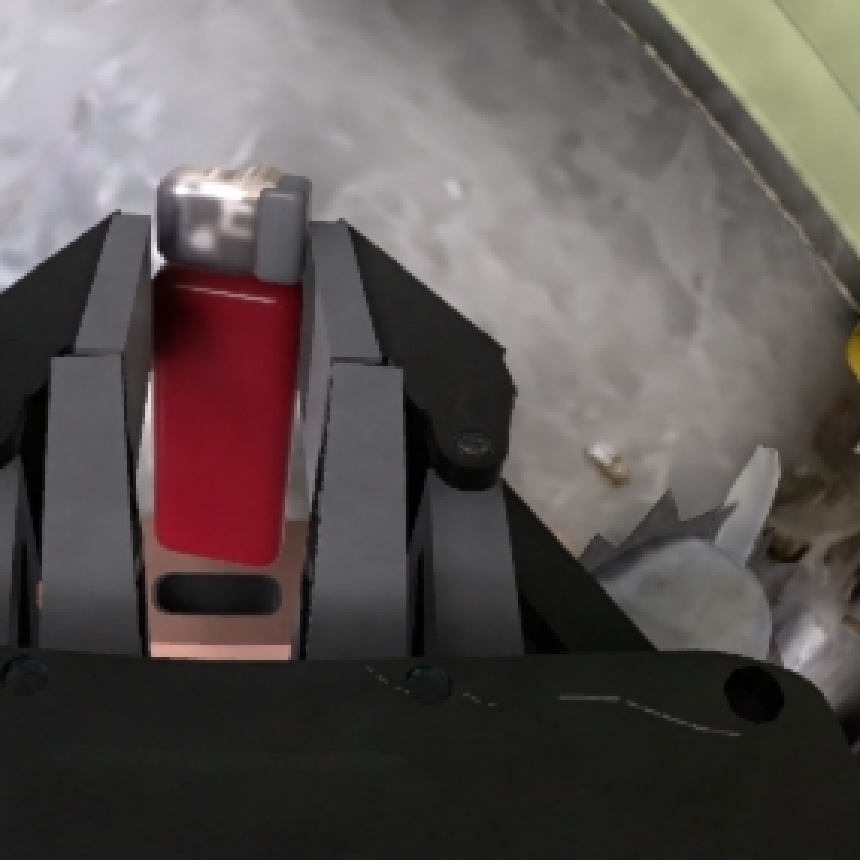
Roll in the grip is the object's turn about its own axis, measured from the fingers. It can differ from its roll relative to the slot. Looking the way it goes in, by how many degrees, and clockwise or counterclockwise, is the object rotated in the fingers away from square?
It's rotated 13° clockwise away from square.

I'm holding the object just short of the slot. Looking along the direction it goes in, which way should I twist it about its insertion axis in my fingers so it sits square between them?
Counterclockwise

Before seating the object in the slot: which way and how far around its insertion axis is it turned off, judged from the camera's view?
clockwise 14°

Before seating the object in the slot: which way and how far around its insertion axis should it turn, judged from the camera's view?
counterclockwise 14°

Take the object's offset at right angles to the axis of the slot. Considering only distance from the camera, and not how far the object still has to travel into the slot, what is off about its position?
It is too close to the camera

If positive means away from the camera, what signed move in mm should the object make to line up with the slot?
+6 mm
